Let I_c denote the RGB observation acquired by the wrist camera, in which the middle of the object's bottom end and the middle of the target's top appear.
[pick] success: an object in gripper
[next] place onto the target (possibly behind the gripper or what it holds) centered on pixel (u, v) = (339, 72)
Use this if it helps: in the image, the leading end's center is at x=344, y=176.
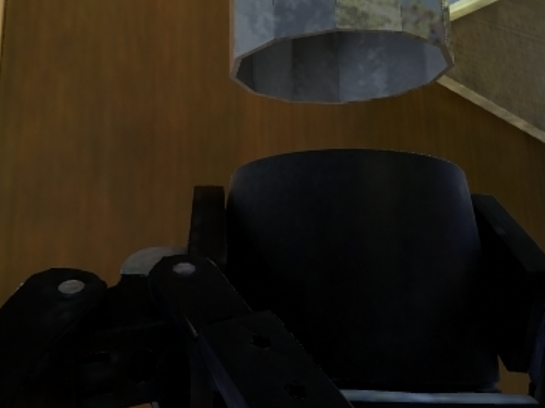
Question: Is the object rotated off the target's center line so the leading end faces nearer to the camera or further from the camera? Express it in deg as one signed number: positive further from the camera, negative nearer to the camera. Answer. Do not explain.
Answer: 1
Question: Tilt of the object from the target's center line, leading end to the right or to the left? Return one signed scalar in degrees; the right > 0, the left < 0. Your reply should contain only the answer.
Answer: 1
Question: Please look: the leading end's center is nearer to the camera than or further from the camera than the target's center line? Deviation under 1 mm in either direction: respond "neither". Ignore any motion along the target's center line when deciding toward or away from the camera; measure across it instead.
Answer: further
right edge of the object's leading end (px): x=464, y=174
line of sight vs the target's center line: 70°
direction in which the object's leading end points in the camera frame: [0.03, -0.95, 0.30]
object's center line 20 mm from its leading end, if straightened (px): x=349, y=267
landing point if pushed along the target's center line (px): x=339, y=78
